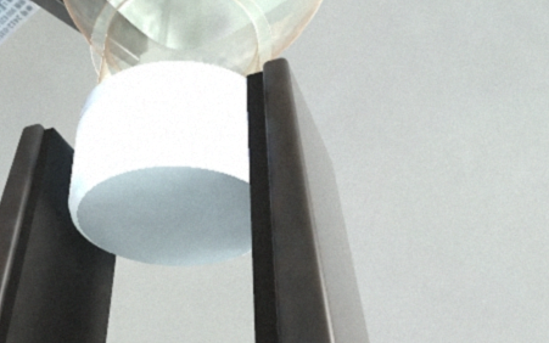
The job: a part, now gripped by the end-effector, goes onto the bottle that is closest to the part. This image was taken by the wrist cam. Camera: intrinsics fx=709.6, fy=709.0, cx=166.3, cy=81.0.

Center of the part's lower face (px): (178, 126)
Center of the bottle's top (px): (177, 113)
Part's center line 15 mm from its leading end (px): (176, 193)
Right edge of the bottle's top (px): (262, 119)
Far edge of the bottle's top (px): (174, 172)
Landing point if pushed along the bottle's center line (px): (178, 114)
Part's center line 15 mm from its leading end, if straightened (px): (174, 184)
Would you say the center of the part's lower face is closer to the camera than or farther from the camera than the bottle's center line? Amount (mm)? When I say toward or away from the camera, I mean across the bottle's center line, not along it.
0.0 mm
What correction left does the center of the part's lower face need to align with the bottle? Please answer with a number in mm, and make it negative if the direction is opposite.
0.2
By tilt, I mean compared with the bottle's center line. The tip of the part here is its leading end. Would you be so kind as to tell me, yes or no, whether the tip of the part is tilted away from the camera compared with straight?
No
